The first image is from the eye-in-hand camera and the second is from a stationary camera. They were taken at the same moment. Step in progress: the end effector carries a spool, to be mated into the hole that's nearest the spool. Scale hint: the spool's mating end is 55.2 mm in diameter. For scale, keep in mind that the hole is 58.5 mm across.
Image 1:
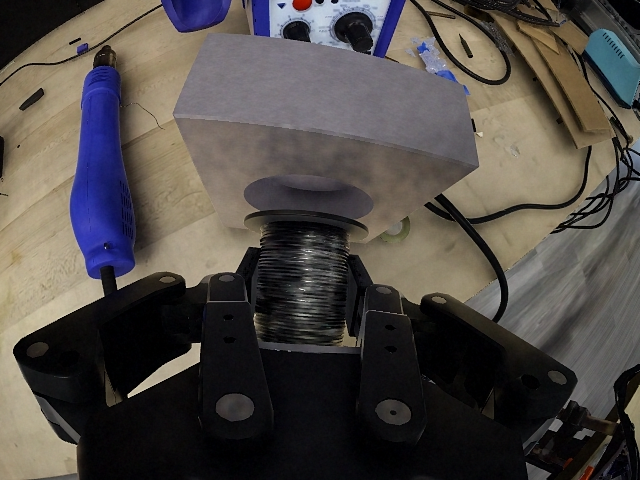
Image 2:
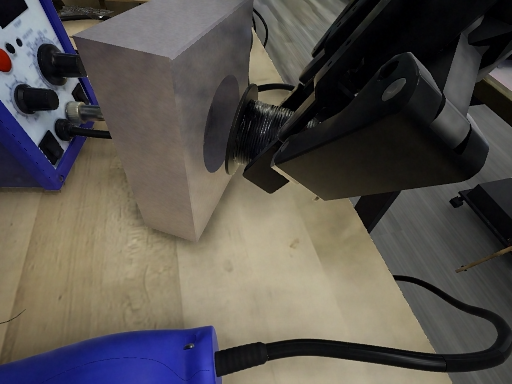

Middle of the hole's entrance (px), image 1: (308, 203)
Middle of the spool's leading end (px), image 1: (306, 227)
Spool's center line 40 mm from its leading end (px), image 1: (298, 318)
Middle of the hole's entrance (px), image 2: (223, 126)
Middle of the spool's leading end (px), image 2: (241, 130)
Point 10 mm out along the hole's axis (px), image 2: (239, 130)
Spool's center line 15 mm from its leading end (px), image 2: (264, 138)
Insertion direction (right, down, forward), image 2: [-0.95, -0.27, 0.13]
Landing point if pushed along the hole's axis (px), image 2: (223, 126)
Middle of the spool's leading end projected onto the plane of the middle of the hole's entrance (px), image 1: (308, 203)
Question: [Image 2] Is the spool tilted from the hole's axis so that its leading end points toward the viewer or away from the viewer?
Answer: Toward
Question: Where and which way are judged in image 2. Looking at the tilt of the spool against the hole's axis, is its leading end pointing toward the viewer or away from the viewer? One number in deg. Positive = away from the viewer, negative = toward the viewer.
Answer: -2
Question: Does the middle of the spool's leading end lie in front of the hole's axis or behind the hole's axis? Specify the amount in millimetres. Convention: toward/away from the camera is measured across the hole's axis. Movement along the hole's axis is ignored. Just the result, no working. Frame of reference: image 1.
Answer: 0 mm
